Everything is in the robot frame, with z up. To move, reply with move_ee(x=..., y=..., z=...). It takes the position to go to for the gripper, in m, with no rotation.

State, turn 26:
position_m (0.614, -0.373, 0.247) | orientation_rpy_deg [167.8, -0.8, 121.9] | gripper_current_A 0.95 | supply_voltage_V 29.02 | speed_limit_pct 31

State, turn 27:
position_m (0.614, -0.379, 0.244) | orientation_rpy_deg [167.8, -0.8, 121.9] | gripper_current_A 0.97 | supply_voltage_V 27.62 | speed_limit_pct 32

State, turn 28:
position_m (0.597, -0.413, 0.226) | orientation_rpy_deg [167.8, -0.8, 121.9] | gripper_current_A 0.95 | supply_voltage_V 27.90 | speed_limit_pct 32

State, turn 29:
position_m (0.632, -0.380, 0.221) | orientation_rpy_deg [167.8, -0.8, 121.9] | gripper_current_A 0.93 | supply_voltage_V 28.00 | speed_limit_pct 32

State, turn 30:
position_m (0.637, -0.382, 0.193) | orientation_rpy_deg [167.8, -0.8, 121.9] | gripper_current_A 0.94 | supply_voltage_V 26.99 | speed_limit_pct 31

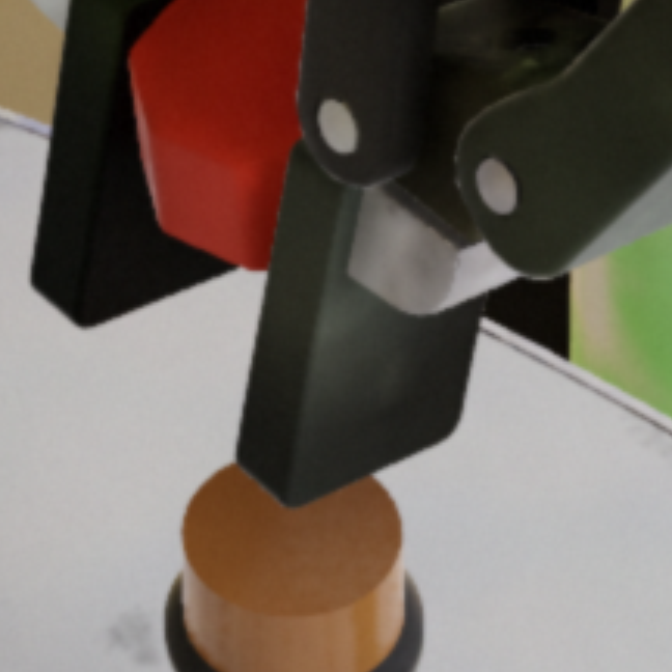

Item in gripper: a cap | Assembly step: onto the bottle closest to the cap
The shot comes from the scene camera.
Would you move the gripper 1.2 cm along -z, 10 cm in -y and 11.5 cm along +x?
move_ee(x=0.752, y=-0.482, z=0.181)

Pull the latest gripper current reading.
0.94 A

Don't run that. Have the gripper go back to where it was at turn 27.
move_ee(x=0.614, y=-0.379, z=0.244)

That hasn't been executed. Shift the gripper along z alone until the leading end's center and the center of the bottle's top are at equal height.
move_ee(x=0.637, y=-0.382, z=0.157)
